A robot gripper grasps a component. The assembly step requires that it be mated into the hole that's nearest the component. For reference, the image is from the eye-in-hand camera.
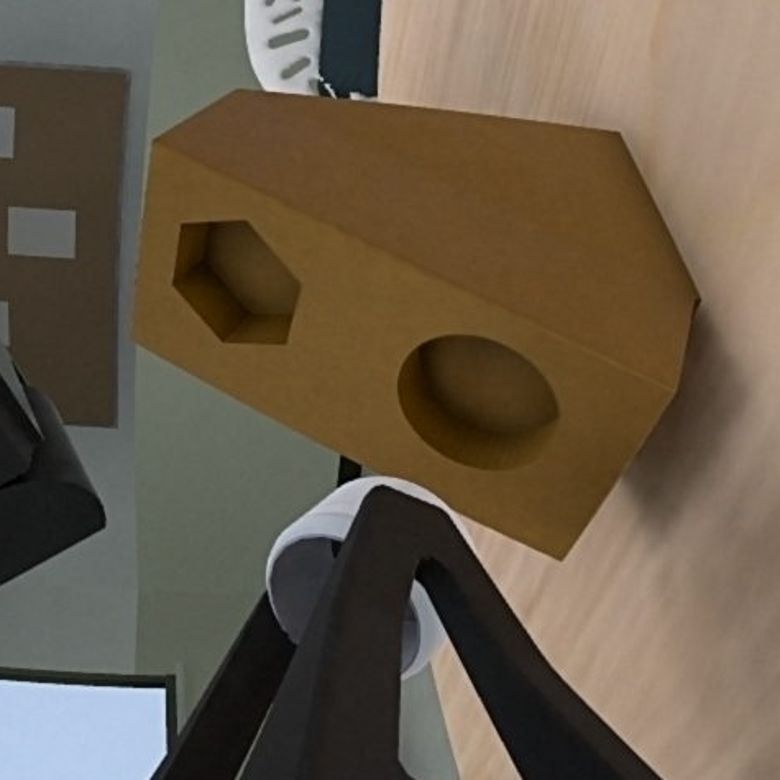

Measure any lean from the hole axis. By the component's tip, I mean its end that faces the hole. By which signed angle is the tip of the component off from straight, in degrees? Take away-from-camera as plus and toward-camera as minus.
+13°
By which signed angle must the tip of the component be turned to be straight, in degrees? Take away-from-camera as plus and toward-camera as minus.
-13°
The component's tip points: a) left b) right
b
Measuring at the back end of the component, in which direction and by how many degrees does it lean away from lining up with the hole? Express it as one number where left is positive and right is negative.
+11°
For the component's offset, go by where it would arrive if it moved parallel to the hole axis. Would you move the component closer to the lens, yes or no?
Yes
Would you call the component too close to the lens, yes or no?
No
